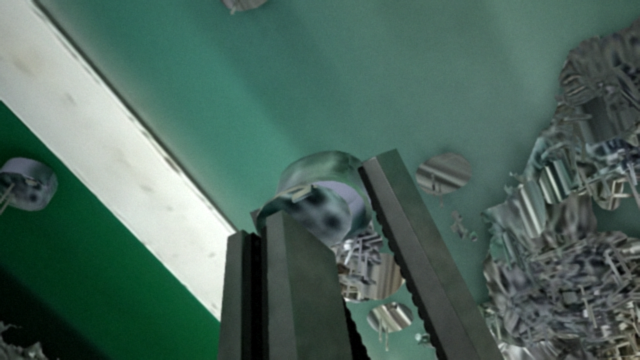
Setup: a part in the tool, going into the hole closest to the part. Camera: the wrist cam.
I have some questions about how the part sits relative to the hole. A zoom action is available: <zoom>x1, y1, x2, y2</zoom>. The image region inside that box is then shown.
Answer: <zoom>190, 70, 390, 270</zoom>
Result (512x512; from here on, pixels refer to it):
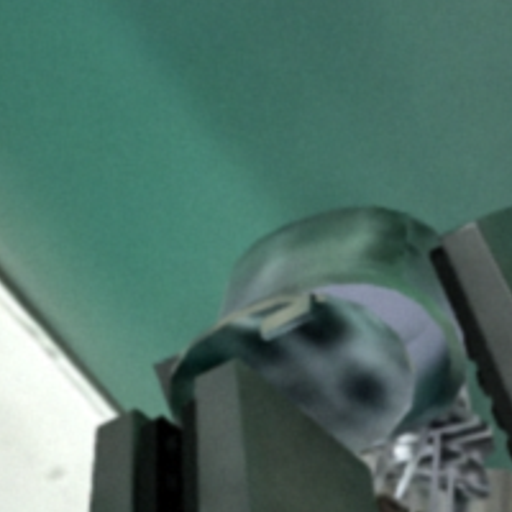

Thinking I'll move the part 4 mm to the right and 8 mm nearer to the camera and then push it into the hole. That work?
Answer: No. That move goes the wrong way. Shift the part 4 mm to the right and 8 mm further from the camera. Then push it straight in.
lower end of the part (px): x=292, y=383
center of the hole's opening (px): x=337, y=367
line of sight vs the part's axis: 41°
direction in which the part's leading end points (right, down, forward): [0.07, -0.60, 0.79]
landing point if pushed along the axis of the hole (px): x=304, y=304
